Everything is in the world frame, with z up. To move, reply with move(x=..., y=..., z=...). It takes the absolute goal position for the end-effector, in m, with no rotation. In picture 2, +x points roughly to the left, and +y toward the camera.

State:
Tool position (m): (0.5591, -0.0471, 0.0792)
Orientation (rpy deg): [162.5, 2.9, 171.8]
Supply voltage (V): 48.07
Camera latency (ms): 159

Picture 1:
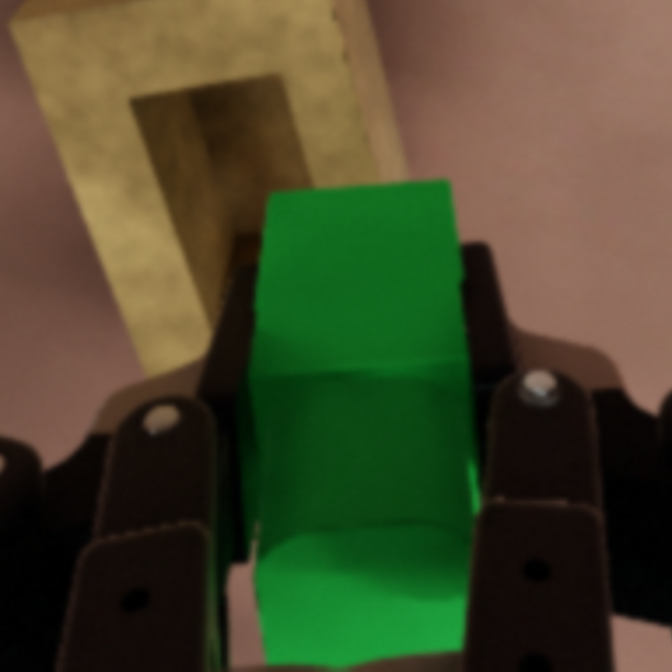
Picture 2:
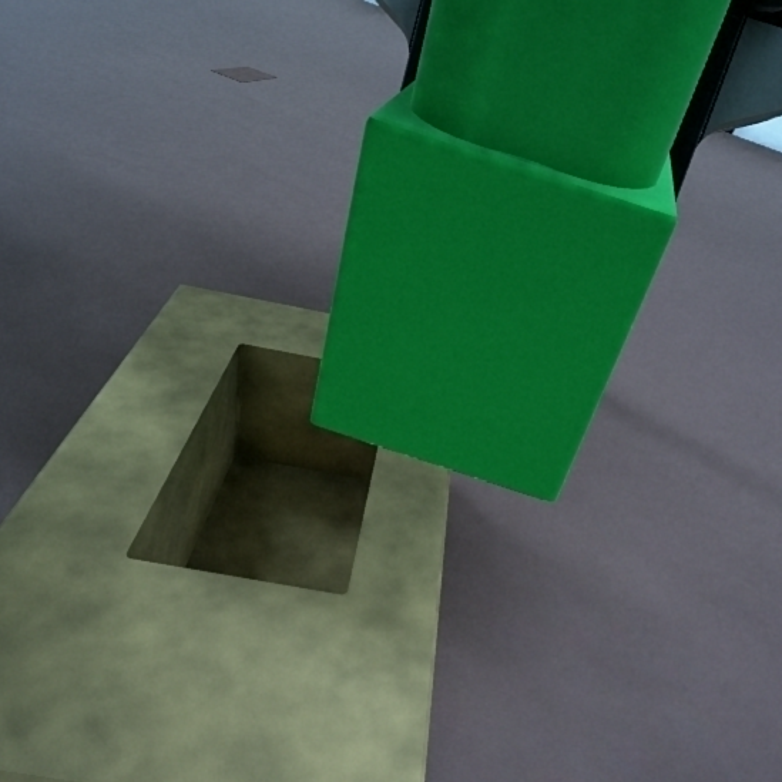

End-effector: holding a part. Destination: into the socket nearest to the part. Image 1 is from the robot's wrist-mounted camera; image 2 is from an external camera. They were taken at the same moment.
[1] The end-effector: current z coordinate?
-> 0.0792 m
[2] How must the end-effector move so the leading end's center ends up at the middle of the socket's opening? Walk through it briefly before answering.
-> Now at (0.5591, -0.0471, 0.0792)
Move by (0.0281, -0.0055, -0.0295)
x: 0.5591 + 0.0281 = 0.5872
y: -0.0471 - 0.0055 = -0.0526
z: 0.0792 - 0.0295 = 0.0497
Answer: move(x=0.5872, y=-0.0526, z=0.0497)
